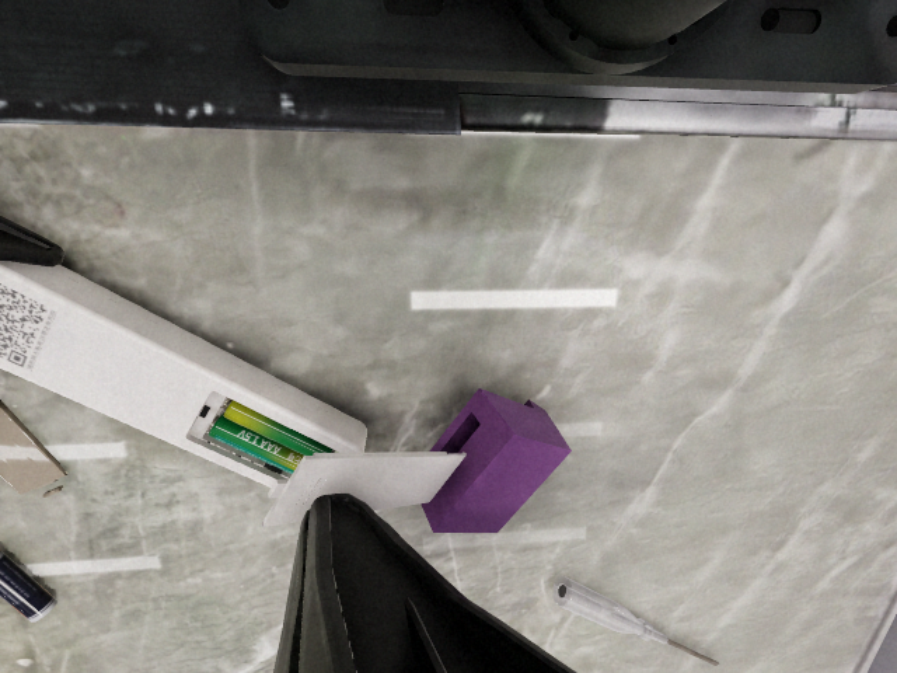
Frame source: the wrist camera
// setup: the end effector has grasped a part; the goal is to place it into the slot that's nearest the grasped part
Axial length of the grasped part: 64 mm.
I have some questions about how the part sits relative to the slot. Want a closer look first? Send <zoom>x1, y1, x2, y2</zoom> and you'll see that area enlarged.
<zoom>230, 330, 530, 630</zoom>
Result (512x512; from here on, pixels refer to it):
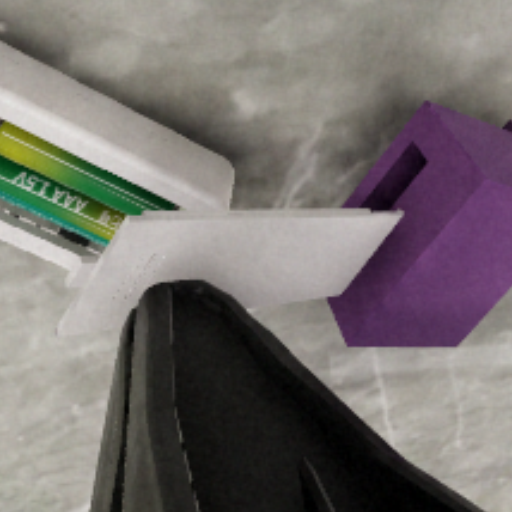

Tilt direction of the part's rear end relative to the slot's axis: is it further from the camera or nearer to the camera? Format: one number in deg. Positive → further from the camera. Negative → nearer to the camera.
-5

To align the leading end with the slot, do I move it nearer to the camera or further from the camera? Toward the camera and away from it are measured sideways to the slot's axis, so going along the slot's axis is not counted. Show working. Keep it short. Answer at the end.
Leading end at (372, 252), slot at (382, 197)
Gap along the axis ≈ 2.7 mm
Pushed straight in, it lands at (381, 253)
Its miss has a component of 7.9 px nearer to the camera
Scale that way ≈ 3.31 px/mm
Offset = 7.9 / 3.31 = 2.4 mm
Final answer: further

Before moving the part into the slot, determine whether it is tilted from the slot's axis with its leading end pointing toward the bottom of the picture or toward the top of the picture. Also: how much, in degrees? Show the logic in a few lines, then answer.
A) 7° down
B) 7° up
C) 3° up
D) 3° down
Leading end at (372, 252)
50 mm back along its center line: (161, 270)
If it were straight, that would be at (155, 222)
The difference has a component of 44.3 px toward the bottom of the picture
At about 6.89 px/mm, that's 44.3 / 6.89 = 6.4 mm
Its rear end leans asin(6.4 / 50) = 7° that way, so its leading end points toward the top of the picture
Final answer: B
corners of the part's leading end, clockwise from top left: (401, 209), (406, 216), (345, 293), (341, 287)
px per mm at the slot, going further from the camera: 3.2
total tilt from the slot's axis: 9°
